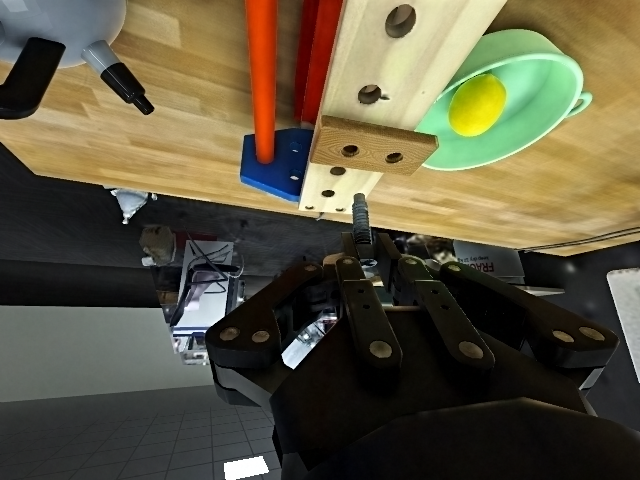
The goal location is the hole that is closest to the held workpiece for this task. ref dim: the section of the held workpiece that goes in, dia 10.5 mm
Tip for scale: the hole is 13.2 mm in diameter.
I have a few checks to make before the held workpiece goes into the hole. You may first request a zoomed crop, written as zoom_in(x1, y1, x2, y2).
zoom_in(280, 100, 440, 260)
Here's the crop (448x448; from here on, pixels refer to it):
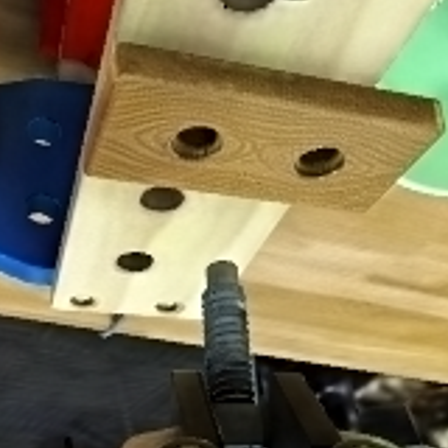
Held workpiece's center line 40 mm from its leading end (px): (231, 409)
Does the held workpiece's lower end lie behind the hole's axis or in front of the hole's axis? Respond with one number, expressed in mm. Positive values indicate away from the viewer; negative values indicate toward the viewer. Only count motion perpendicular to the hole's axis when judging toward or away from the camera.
+8.4
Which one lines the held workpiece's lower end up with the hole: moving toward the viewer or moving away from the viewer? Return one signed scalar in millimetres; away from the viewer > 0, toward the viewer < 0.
-8.4
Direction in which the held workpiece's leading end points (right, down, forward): [0.00, -0.91, 0.42]
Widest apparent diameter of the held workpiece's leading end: 33 px
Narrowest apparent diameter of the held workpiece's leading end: 18 px
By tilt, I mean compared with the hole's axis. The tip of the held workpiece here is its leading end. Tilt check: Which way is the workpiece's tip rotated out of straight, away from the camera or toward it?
The tip is rotated 5.0° away from the camera.
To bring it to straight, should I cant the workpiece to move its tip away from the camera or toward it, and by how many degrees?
Tip toward the camera, 5.0°
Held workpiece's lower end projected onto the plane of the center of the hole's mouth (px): (213, 162)
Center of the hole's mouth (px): (196, 144)
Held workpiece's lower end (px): (221, 268)
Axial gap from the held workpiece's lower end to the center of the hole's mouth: 33.1 mm
